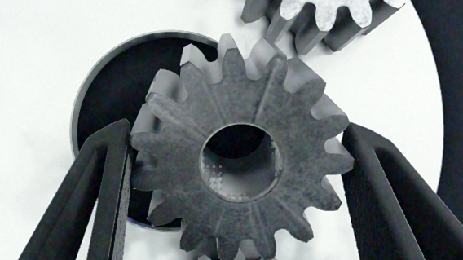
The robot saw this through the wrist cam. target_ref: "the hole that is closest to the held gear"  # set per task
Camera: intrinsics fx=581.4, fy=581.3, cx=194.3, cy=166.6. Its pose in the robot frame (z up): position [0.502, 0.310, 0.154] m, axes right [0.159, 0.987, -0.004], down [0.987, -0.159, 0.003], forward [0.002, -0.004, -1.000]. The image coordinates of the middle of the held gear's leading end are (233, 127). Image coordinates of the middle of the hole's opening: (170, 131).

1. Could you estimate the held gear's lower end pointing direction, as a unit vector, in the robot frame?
[-0.31, 0.06, -0.95]
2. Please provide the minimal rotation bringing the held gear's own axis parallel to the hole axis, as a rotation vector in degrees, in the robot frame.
[-3, -18, 0]
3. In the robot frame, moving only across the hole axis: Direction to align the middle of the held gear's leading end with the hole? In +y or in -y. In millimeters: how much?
-y, 14.7 mm
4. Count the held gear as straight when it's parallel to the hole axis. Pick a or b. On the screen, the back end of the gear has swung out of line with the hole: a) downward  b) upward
a
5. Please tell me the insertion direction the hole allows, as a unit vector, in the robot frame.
[0.00, 0.00, -1.00]
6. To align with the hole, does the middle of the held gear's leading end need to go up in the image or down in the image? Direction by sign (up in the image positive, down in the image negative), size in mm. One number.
-0.1
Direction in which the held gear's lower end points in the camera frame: [0.01, -0.32, 0.95]
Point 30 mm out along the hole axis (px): (163, 122)
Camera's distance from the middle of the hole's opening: 14.6 cm
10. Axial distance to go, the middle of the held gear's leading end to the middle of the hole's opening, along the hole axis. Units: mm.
Unclear from nearly end-on: about 3 to 18 mm. A look from the side would settle it.
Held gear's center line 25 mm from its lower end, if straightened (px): (241, 118)
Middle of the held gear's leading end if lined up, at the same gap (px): (168, 127)
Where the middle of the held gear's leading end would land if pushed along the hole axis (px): (229, 130)
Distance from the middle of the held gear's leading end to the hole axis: 14.8 mm
